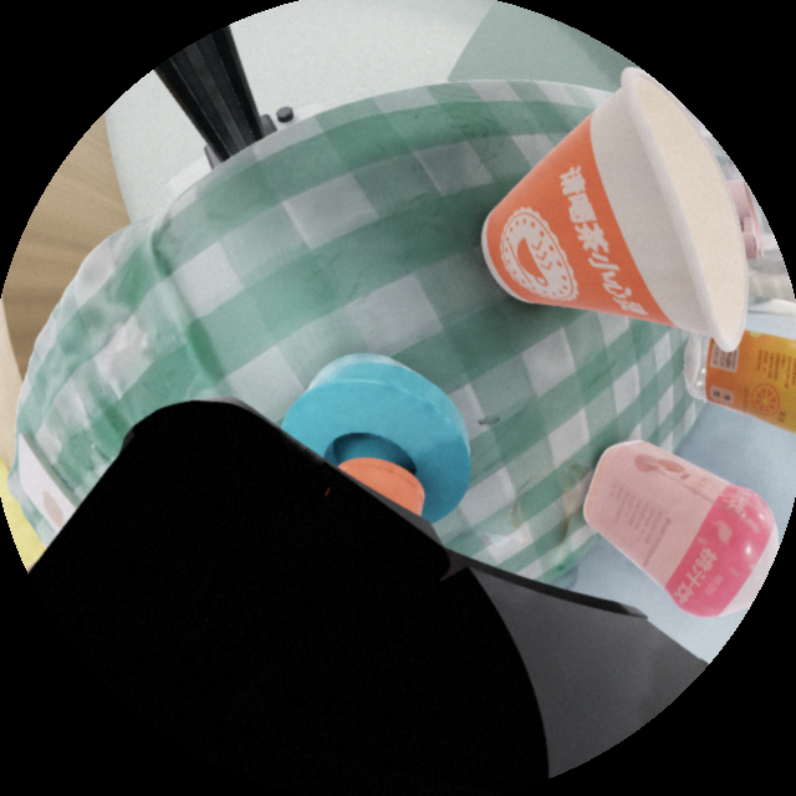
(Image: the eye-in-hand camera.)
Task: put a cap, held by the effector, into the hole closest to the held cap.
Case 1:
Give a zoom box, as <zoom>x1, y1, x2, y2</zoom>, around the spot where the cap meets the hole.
<zoom>280, 390, 460, 570</zoom>
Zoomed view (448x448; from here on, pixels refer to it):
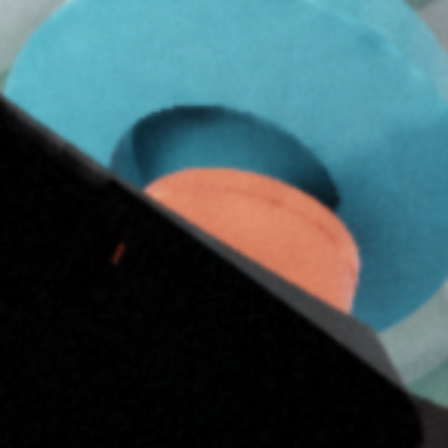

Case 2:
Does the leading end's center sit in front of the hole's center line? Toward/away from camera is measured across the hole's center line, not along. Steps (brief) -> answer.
Leading end at [242, 252], hole at [220, 205]
Gap along the axis ≈ 3.5 mm
Pushed straight in, it lands at [247, 235]
Its miss has a component of 19.9 px away from the viewer
Scale that way ≈ 4.89 px/mm
Offset = 19.9 / 4.89 = 4.1 mm
=> No

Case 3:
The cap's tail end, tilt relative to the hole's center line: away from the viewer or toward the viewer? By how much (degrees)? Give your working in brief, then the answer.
Leading end at [242, 252]
10 mm back along its center line: [224, 309]
If it were straight, that would be at [226, 305]
The difference has a component of 4.4 px away from the viewer
At about 4.58 px/mm, that's 4.4 / 4.58 = 1.0 mm
Its tail end leans asin(1.0 / 10) = 6° that way, so its leading end points toward the viewer
=> 6° away
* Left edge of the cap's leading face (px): [132, 213]
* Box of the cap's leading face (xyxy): [131, 168, 358, 318]
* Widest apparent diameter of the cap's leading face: 234 px
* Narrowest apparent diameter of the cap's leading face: 140 px
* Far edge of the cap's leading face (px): [221, 309]
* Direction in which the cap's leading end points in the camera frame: [0.18, -0.53, 0.83]
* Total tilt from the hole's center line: 6°
